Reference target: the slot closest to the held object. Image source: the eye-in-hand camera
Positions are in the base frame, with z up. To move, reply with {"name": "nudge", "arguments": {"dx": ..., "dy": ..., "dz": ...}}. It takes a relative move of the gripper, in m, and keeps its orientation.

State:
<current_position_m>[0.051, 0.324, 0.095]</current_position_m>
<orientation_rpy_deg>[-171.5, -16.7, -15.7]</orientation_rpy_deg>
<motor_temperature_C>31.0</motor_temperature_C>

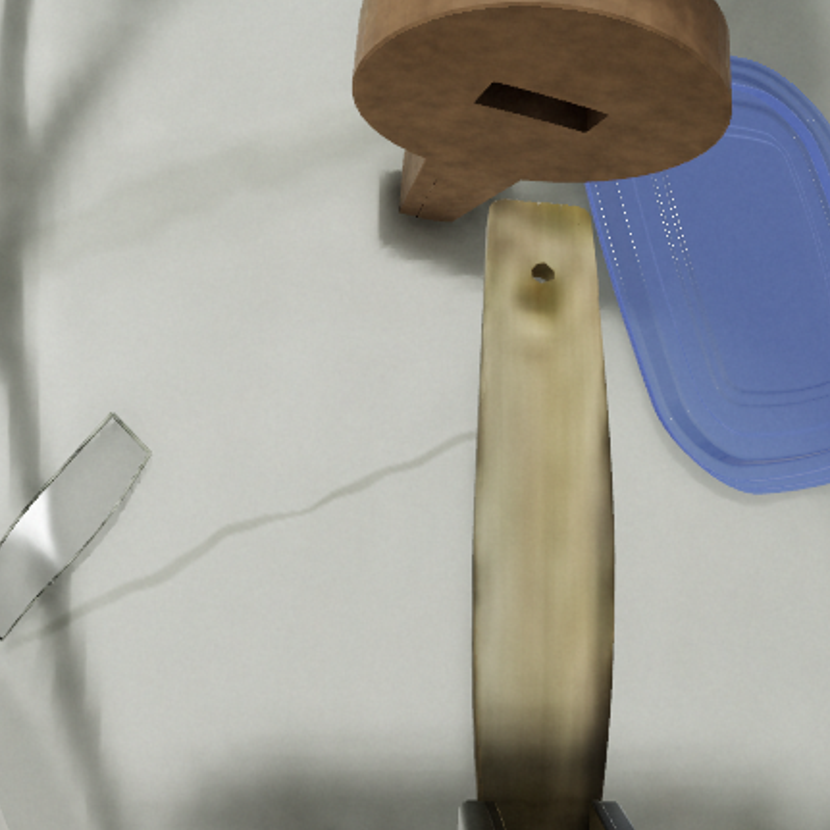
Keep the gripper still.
{"name": "nudge", "arguments": {"dx": 0.000, "dy": 0.000, "dz": 0.000}}

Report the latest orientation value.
[-171.5, -16.7, -15.7]
